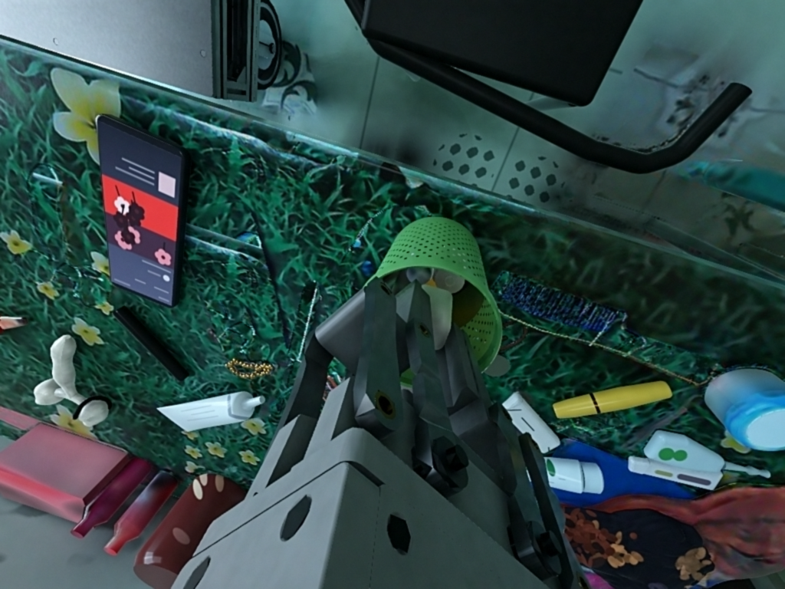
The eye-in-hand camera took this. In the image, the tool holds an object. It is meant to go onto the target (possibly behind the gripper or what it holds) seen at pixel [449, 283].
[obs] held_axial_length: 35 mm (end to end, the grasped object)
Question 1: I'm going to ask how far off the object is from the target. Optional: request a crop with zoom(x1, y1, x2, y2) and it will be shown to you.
zoom(390, 240, 490, 340)
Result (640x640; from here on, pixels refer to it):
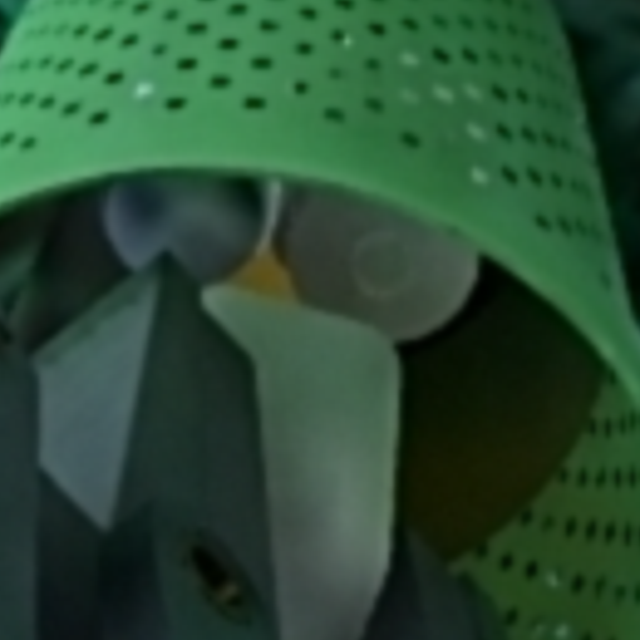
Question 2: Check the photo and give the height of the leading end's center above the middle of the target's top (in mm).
28.4
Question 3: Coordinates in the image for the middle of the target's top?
(381, 278)
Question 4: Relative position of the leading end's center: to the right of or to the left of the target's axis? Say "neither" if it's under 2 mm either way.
left
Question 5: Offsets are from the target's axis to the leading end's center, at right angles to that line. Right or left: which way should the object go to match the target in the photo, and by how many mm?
Right, 10.0 mm
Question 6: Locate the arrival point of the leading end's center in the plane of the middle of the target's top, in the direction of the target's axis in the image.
(287, 265)
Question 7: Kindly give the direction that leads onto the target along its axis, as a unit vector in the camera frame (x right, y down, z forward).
[0.17, -0.46, 0.87]
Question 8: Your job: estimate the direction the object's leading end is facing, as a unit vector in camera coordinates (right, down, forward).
[0.19, -0.47, 0.86]
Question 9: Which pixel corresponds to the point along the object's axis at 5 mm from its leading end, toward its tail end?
(266, 419)
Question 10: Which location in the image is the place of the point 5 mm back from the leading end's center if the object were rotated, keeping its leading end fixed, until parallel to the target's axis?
(267, 419)
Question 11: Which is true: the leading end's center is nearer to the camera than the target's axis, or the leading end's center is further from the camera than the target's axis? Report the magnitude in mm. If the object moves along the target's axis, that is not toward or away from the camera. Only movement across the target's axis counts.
0.7 mm nearer
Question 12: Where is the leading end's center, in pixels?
(271, 393)
